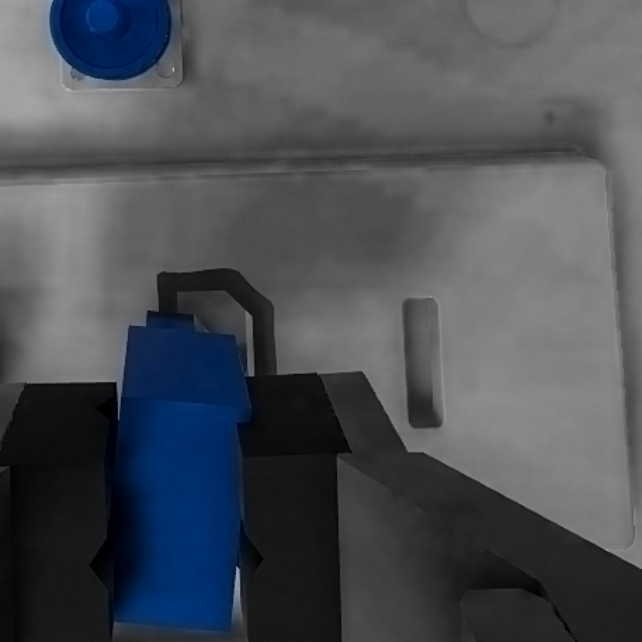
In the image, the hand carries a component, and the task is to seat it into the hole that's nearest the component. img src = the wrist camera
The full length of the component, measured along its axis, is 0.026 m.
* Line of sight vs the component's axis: 26 degrees
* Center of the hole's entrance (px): (216, 363)
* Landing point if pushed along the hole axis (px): (172, 367)
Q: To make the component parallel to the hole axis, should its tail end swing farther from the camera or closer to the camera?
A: Closer
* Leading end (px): (172, 377)
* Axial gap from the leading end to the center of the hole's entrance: 3.1 mm
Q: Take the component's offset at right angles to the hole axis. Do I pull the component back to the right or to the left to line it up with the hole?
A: right
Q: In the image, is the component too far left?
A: Yes
